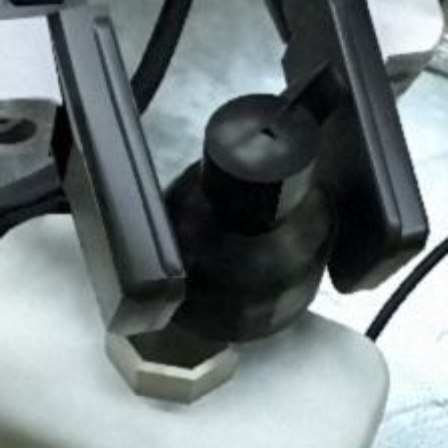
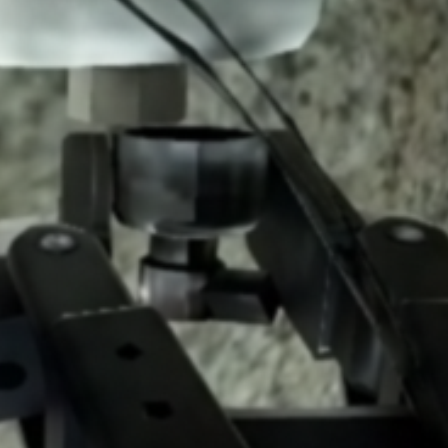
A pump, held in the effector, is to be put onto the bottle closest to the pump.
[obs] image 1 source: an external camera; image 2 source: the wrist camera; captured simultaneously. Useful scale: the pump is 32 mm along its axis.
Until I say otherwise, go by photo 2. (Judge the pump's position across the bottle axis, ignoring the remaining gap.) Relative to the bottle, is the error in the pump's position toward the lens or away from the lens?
Toward the lens
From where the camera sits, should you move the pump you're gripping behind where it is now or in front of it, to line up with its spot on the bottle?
Behind
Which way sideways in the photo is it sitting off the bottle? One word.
right
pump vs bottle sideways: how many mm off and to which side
10.2 mm, right
